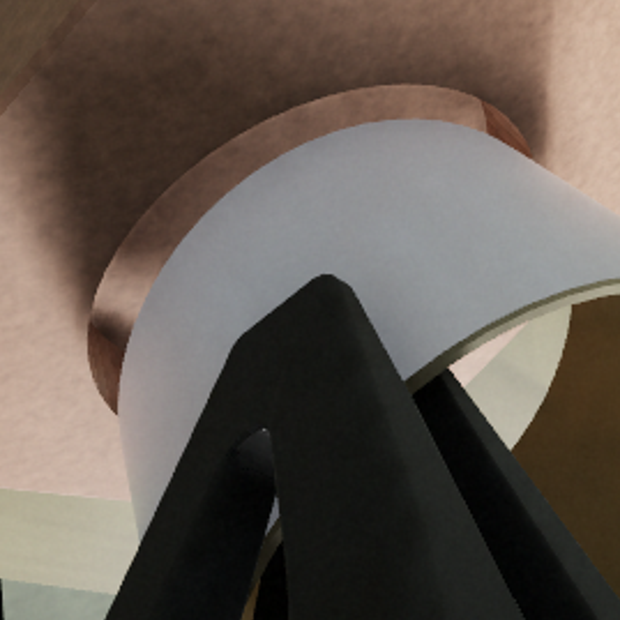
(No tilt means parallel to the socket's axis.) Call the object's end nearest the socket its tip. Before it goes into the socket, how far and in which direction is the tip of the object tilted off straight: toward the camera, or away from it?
17° away from the camera

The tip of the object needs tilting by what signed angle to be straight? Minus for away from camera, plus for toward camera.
+17°

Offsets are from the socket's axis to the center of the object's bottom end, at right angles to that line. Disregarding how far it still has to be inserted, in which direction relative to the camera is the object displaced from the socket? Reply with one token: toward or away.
away
